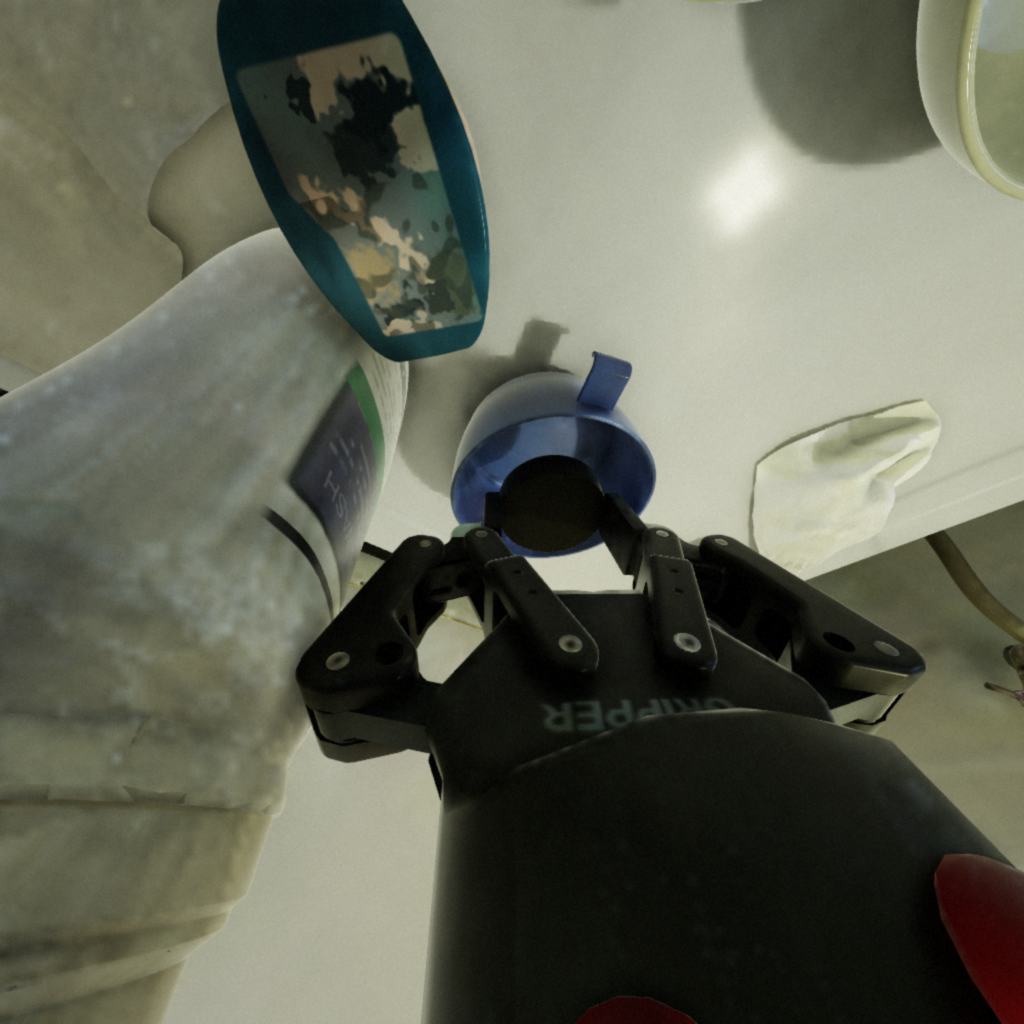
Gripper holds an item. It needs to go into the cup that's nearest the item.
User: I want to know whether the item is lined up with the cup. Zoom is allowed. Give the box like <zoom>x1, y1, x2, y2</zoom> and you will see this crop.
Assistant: <zoom>290, 280, 690, 680</zoom>
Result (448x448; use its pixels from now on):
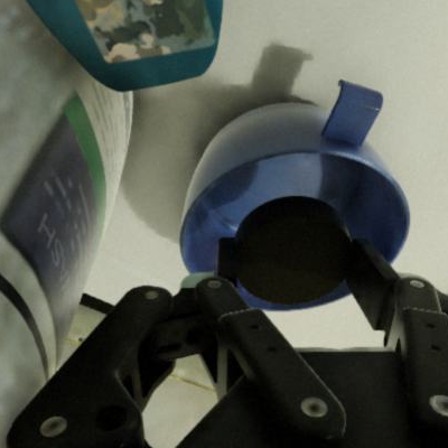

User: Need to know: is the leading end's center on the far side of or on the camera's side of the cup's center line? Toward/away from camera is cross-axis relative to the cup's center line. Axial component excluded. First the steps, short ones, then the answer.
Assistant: Leading end at x=290, y=243, cup at x=293, y=247
Gap along the axis ≈ 7.2 mm
Pushed straight in, it lands at x=288, y=231
Its miss has a component of 16.6 px towards the camera
Scale that way ≈ 1.52 px/mm
Offset = 16.6 / 1.52 = 10.9 mm
So: camera's side

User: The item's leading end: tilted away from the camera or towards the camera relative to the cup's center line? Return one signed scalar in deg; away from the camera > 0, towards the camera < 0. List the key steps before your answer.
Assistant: If it were straight, the item would be seen about 46° from end-on
It's seen about 40° from end-on
Its back end leans 46 - 40 = 6° towards the camera, so its leading end points away from the camera
So: +6

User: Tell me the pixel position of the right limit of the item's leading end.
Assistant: x=346, y=232

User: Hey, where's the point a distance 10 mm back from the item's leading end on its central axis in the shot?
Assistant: x=293, y=258

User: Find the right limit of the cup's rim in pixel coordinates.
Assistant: x=405, y=227

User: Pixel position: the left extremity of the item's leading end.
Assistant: x=235, y=253

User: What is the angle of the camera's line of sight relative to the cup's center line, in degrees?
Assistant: 47

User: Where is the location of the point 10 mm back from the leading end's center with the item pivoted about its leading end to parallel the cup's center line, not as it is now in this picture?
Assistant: x=293, y=260

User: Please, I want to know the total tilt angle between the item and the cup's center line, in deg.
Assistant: 6
